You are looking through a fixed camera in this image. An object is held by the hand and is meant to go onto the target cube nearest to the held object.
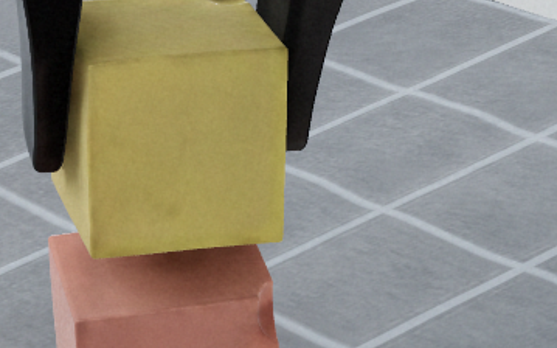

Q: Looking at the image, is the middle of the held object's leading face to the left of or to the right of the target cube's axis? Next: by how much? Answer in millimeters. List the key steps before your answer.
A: Leading end at (165, 211), target cube at (161, 262)
Gap along the axis ≈ 8.0 mm
Pushed straight on, it lands at (168, 252)
Its miss has a component of 7.6 px to the right
Scale that way ≈ 5.73 px/mm
Offset = 7.6 / 5.73 = 1.3 mm
=> Right, 1.3 mm
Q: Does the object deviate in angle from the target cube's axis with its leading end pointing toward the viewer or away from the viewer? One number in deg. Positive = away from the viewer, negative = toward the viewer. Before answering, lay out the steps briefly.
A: If it were straight, the object would be seen about 64° from end-on
It's seen about 66° from end-on
Its rear end leans 66 - 64 = 2° away from the viewer, so its leading end points toward the viewer
=> -2
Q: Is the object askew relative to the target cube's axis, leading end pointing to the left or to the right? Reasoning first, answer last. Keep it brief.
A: Leading end at (165, 211)
30 mm back along its center line: (169, 49)
If it were straight, that would be at (155, 52)
The difference has a component of 14.1 px to the right
At about 5.9 px/mm, that's 14.1 / 5.9 = 2.4 mm
Its rear end leans asin(2.4 / 30) = 5° that way, so its leading end points to the left
=> Left
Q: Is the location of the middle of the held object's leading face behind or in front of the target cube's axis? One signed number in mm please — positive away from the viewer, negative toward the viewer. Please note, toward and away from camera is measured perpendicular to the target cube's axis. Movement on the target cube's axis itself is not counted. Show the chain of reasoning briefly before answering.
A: Leading end at (165, 211), target cube at (161, 262)
Gap along the axis ≈ 8.0 mm
Pushed straight on, it lands at (168, 252)
Its miss has a component of 8.9 px away from the viewer
Scale that way ≈ 2.59 px/mm
Offset = 8.9 / 2.59 = 3.4 mm
=> 3.4
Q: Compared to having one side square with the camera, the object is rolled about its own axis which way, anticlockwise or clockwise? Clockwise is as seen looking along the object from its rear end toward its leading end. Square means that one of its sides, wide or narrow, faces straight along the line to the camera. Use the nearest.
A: Anticlockwise
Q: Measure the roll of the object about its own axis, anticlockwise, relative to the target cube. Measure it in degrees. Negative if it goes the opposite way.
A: 4
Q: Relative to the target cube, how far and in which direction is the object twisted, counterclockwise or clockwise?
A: It's twisted 4° counterclockwise.
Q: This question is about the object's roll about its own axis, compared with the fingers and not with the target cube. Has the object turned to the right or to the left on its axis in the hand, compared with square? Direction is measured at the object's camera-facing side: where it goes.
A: Right
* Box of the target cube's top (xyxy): [45, 206, 282, 321]
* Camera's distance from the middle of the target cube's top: 50.2 cm
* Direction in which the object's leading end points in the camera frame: [-0.03, 0.91, 0.40]
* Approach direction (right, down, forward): [0.05, 0.90, 0.44]
